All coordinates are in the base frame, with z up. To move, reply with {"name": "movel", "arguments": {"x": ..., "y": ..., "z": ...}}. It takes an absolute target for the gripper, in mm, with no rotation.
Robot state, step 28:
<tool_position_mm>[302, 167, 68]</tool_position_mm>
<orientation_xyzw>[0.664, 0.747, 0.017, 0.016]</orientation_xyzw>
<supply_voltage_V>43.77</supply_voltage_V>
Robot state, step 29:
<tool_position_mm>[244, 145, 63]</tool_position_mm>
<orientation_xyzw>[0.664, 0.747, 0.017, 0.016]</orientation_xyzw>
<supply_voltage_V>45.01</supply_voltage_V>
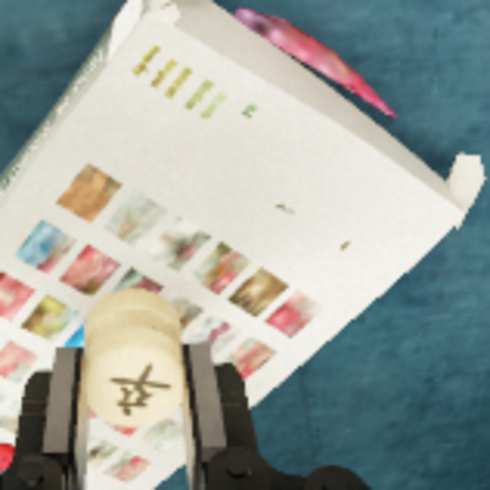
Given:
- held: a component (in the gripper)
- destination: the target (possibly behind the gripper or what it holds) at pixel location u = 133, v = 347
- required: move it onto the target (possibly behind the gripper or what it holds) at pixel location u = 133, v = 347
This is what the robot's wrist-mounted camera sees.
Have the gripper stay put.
{"name": "movel", "arguments": {"x": 244, "y": 145, "z": 63}}

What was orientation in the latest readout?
[0.664, 0.747, 0.017, 0.016]

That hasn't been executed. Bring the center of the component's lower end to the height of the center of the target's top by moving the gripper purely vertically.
{"name": "movel", "arguments": {"x": 244, "y": 145, "z": 56}}
